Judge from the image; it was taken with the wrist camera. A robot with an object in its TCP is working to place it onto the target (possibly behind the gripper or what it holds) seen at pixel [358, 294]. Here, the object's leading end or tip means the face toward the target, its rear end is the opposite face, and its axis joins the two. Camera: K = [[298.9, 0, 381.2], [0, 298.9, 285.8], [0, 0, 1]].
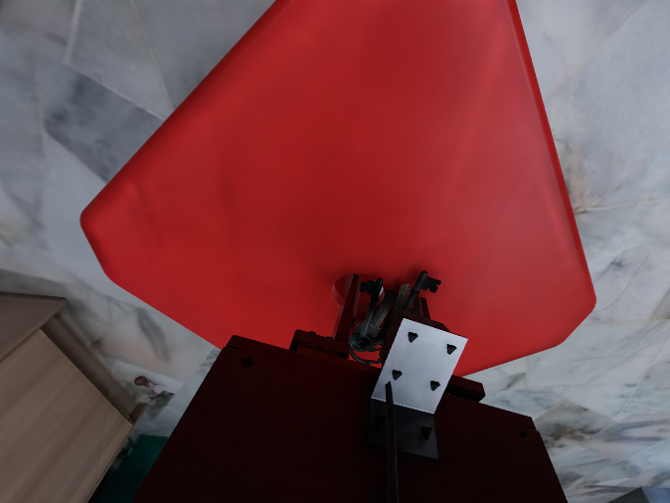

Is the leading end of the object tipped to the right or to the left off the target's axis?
Right

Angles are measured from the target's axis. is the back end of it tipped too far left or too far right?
left

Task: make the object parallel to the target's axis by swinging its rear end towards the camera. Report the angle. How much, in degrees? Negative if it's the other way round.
-3

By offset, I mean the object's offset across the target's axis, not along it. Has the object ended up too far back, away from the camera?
Yes
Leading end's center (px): (379, 315)
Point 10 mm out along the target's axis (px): (357, 304)
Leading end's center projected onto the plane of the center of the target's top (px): (379, 309)
